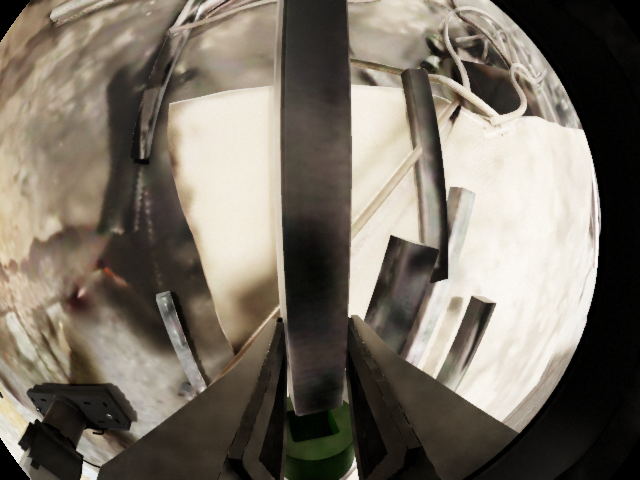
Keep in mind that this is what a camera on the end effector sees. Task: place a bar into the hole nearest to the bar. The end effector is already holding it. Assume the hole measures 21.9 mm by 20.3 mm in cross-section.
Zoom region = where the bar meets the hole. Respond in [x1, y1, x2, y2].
[150, 210, 420, 480]
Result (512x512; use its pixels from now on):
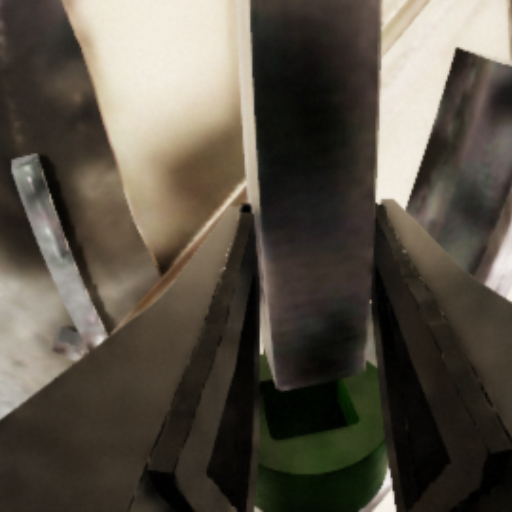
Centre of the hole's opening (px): (306, 402)
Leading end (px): (311, 354)
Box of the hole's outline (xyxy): [257, 367, 361, 441]
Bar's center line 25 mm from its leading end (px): (309, 278)
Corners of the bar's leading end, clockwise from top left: (260, 334), (340, 319), (367, 372), (277, 392)
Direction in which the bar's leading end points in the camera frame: [0.01, 0.97, 0.24]
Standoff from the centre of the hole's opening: 14.5 mm
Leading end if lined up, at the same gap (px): (304, 368)
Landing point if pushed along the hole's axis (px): (313, 389)
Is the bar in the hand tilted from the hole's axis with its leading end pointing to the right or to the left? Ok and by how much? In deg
0°
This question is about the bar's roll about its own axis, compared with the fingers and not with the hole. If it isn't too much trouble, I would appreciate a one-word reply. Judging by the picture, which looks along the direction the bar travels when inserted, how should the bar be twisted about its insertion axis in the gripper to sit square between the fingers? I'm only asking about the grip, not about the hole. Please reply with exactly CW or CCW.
CW
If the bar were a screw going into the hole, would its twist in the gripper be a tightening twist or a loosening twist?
It would be a loosening twist of 14 degrees.
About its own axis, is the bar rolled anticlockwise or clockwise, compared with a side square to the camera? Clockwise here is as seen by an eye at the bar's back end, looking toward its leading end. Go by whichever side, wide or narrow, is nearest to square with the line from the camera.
Anticlockwise
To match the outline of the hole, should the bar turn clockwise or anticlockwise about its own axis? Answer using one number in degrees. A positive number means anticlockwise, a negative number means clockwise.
-1
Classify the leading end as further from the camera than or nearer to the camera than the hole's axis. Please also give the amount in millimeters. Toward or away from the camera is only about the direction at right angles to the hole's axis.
Further, 4.7 mm
